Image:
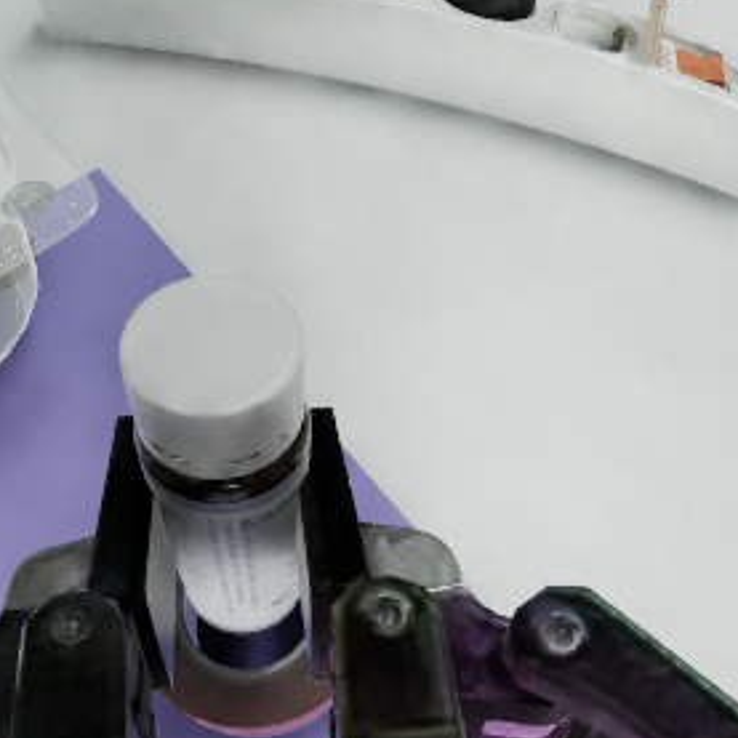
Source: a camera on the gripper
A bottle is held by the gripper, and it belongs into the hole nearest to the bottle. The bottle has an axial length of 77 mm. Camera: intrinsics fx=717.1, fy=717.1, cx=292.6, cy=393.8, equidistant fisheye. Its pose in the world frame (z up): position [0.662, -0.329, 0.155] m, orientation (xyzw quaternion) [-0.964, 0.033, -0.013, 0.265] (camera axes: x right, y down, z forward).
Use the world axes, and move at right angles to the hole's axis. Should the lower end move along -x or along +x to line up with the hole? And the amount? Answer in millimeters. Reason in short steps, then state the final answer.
Move right ≈ -0.2 mm, along [0.99, 0.15, 0.00]
Move to the far side ≈ -4.4 mm, along [-0.15, 0.99, 0.00]
x: -0.2 × 0.99 + -4.4 × -0.15 = 0.5 mm
Answer: +x, 0.5 mm
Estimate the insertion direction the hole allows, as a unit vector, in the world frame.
[0.00, 0.00, -1.00]
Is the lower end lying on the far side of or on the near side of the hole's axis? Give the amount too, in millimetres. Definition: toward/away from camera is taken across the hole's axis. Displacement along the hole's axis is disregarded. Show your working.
Lower end at [244, 583], hole at [248, 605]
Gap along the axis ≈ 1.5 mm
Pushed straight in, it lands at [244, 585]
Its miss has a component of 20.5 px to the far side
Scale that way ≈ 4.68 px/mm
Offset = 20.5 / 4.68 = 4.4 mm
Answer: Far side, 4.4 mm
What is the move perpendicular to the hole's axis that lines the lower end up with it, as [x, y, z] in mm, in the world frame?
[0.5, -4.4, 0.0]
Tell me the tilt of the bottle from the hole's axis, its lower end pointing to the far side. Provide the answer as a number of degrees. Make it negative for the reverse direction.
-5
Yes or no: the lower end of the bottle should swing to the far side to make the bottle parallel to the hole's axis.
Yes
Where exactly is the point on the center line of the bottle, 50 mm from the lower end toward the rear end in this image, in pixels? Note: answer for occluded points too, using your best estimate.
[226, 459]
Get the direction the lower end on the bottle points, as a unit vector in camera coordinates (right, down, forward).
[-0.01, 0.58, 0.81]
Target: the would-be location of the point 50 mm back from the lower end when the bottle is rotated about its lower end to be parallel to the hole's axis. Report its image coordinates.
[225, 485]
